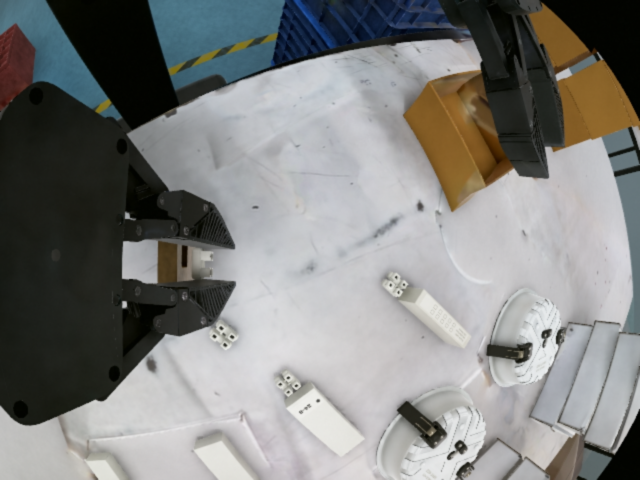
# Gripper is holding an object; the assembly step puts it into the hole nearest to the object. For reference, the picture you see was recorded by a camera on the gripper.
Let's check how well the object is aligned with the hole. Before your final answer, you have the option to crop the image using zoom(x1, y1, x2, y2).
zoom(140, 200, 260, 320)
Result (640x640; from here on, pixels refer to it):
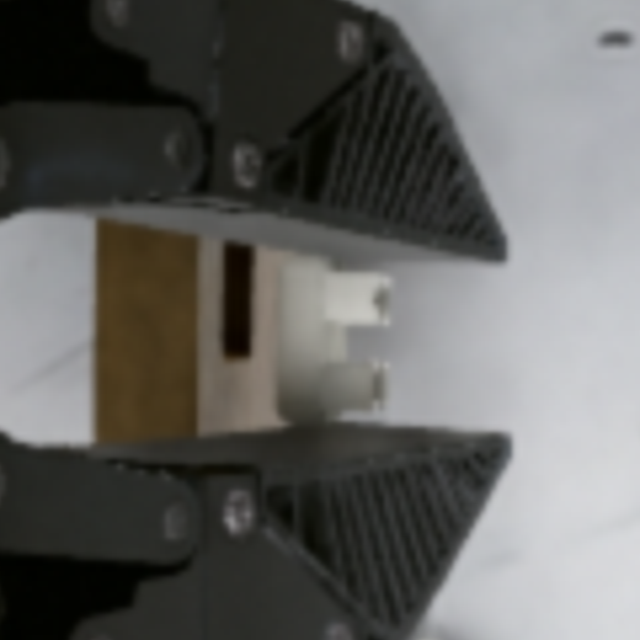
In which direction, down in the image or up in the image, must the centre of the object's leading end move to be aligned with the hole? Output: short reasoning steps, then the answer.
Leading end at x=284, y=339, hole at x=238, y=270
Gap along the axis ≈ 7.6 mm
Pushed straight in, it lands at x=232, y=338
Its miss has a component of 68.4 px down in the image
Scale that way ≈ 7.22 px/mm
Offset = 68.4 / 7.22 = 9.5 mm
Final answer: Up
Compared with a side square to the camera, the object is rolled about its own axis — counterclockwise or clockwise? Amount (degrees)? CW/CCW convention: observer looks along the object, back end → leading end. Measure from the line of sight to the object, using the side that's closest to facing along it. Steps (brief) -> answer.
Across its leading end, its midline runs from x=283, y=420 to x=287, y=258
Square to the camera, that would run from x=283, y=420 to x=287, y=258
So it's rolled about 0°
Final answer: 0°
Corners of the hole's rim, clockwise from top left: x=225, y=172, x=256, y=187, x=252, y=359, x=221, y=361
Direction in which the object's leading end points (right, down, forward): [-0.97, -0.03, -0.25]
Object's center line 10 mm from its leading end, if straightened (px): x=354, y=341
